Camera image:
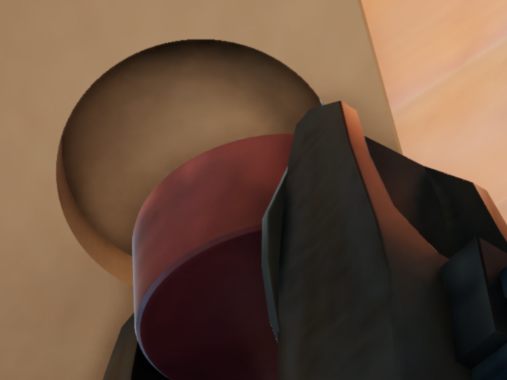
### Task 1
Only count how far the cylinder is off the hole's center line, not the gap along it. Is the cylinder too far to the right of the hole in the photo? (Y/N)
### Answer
Y

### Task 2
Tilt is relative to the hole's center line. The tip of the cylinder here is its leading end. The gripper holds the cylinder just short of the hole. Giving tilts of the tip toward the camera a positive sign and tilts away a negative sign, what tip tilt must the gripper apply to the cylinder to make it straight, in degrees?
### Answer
-21°

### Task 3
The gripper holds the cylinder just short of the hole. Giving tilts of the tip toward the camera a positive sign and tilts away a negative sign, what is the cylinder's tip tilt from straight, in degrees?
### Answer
+21°

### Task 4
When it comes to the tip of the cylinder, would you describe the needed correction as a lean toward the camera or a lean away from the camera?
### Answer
Away

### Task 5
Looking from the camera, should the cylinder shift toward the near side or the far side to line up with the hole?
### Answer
Near side
